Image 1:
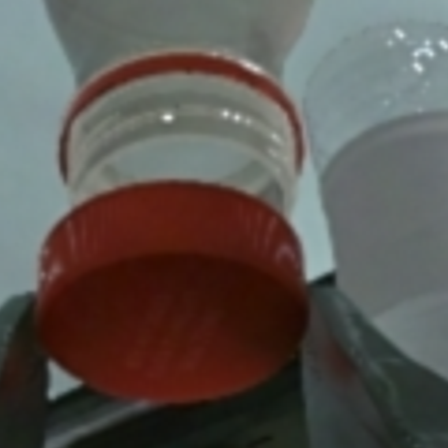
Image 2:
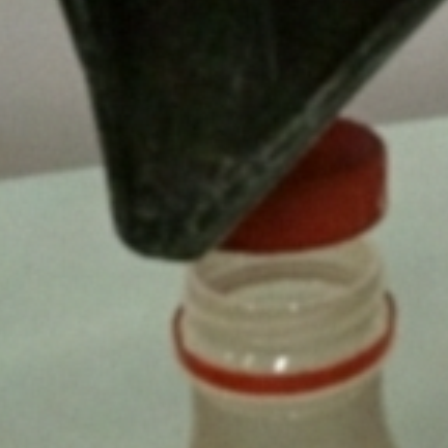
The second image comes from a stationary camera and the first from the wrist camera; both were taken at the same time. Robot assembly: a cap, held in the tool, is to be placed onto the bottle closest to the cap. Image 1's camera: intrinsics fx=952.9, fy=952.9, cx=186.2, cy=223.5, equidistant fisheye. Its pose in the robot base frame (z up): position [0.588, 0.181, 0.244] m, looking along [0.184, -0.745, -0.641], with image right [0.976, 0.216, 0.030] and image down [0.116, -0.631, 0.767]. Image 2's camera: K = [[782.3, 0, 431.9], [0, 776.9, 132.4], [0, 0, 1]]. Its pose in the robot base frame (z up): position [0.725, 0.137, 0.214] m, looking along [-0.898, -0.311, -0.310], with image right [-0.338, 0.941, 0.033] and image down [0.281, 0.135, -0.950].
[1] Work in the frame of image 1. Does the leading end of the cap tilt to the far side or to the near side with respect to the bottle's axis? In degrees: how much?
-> 1 degree to the far side
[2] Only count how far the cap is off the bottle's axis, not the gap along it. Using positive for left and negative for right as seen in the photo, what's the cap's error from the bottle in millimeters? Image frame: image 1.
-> +2 mm
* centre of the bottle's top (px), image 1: (183, 212)
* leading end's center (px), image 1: (171, 271)
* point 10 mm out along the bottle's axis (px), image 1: (185, 264)
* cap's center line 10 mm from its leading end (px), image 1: (173, 325)
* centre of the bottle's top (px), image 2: (285, 257)
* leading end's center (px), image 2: (275, 203)
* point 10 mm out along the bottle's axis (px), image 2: (283, 206)
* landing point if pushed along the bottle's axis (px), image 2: (277, 251)
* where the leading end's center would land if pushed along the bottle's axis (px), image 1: (170, 222)
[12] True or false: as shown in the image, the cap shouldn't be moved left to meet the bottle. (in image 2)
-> True
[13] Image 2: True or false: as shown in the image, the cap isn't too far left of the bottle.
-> False
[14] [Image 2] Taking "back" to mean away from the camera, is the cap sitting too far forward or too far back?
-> too far back
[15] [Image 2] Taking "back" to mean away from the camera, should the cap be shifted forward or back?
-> forward
